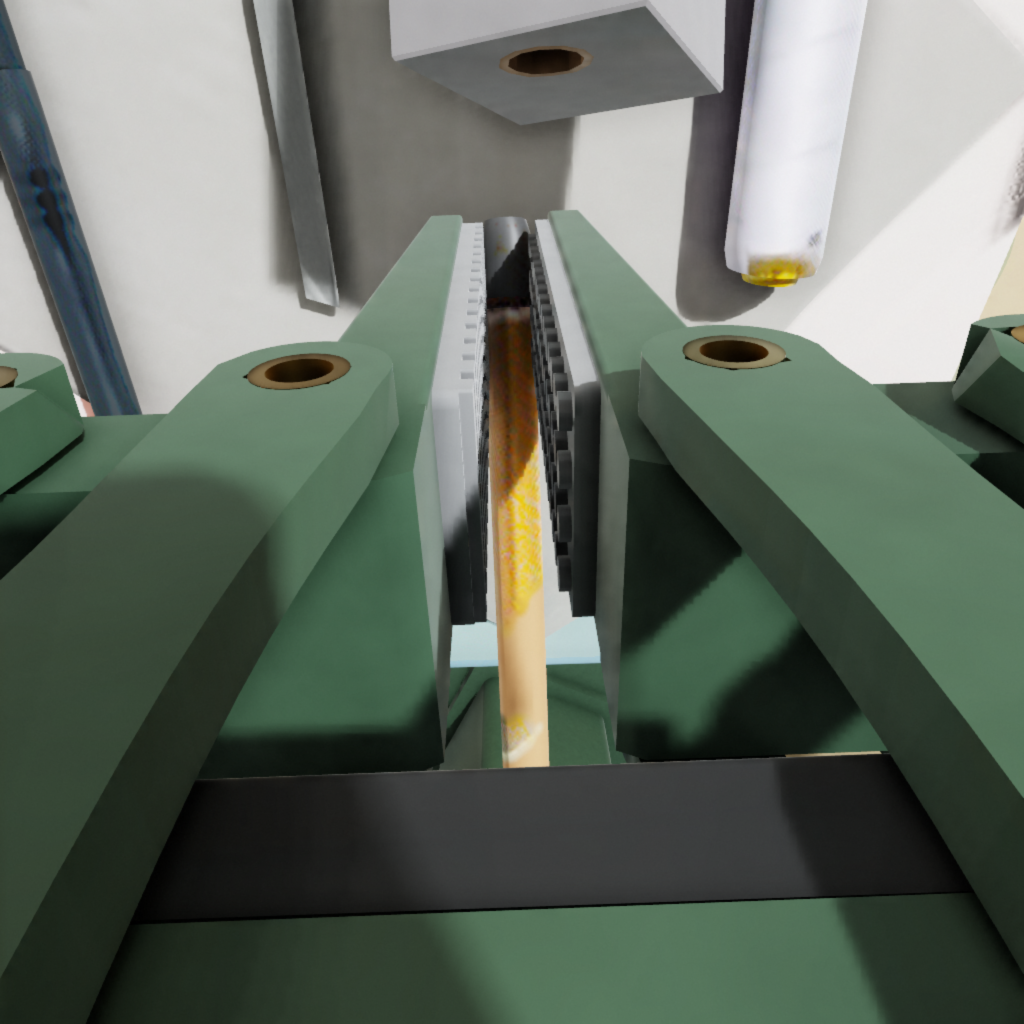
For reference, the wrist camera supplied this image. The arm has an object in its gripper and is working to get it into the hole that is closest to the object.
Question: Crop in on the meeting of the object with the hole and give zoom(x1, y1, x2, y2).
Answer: zoom(380, 0, 840, 460)
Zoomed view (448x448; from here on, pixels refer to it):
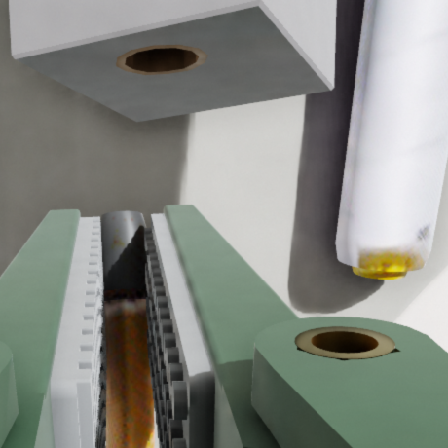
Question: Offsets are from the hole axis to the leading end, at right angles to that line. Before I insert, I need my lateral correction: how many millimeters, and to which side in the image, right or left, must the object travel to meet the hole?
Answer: 7 mm, right
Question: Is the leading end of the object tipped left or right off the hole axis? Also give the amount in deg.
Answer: 1° left
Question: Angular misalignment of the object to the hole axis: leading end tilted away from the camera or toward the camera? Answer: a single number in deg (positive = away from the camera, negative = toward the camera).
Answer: +1
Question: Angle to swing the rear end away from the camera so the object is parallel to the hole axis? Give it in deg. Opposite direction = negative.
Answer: +1
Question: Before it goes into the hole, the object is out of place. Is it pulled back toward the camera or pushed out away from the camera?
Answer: Pulled back
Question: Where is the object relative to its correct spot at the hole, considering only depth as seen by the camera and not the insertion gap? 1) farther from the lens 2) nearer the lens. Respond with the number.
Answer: 2
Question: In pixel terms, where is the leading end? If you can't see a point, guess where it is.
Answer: [121, 214]
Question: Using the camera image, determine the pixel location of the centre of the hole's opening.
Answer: [161, 60]
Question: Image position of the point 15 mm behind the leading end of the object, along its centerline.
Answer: [125, 313]
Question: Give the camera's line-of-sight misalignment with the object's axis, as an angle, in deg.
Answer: 81
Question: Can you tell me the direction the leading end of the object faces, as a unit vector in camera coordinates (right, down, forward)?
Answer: [-0.04, -0.98, -0.19]
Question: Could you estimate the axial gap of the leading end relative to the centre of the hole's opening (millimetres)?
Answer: 22
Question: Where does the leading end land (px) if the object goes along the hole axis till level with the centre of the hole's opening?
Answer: [117, 56]
